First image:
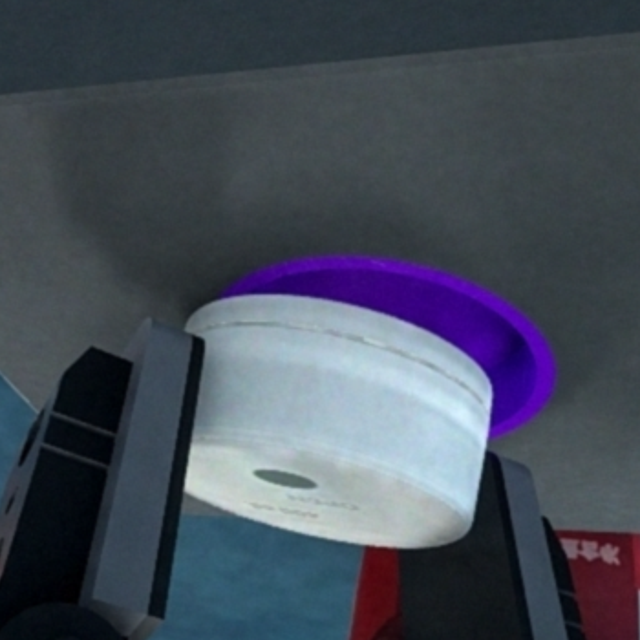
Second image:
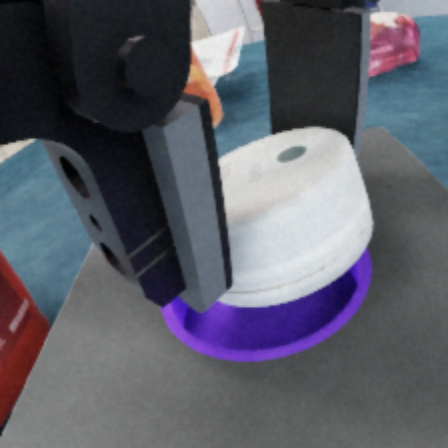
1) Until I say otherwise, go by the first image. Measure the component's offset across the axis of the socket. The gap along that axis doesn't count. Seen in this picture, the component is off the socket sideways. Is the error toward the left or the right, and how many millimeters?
Toward the left, 5.1 mm
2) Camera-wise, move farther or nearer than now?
Farther
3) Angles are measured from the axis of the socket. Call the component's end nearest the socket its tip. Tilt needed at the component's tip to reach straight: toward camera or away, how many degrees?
Away, 10°
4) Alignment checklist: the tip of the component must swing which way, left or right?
left
